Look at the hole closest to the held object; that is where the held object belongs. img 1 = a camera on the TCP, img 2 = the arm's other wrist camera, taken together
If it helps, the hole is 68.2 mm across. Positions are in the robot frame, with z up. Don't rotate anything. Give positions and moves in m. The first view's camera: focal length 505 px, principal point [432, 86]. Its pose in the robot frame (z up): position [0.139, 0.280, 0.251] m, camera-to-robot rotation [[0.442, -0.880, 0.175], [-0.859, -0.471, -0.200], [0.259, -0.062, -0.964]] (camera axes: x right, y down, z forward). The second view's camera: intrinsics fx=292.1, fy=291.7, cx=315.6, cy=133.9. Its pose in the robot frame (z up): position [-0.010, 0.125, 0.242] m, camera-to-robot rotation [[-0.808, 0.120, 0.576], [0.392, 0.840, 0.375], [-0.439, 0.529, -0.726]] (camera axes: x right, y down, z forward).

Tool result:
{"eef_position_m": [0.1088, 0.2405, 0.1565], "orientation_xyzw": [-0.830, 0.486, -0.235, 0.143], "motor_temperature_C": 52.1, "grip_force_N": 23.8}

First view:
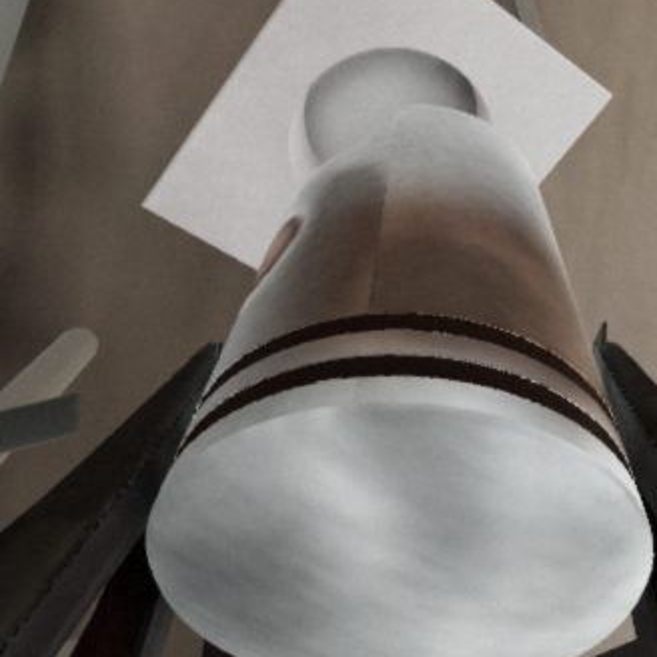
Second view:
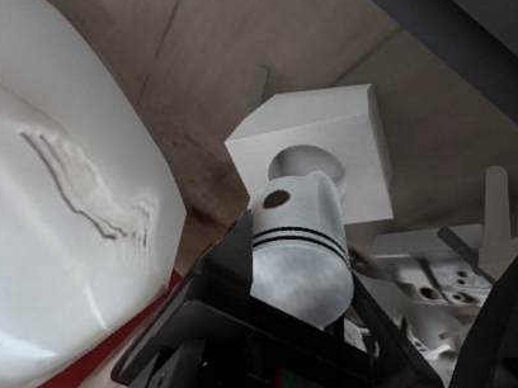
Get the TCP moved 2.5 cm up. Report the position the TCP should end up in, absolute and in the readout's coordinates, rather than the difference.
[0.1088, 0.2405, 0.1815]
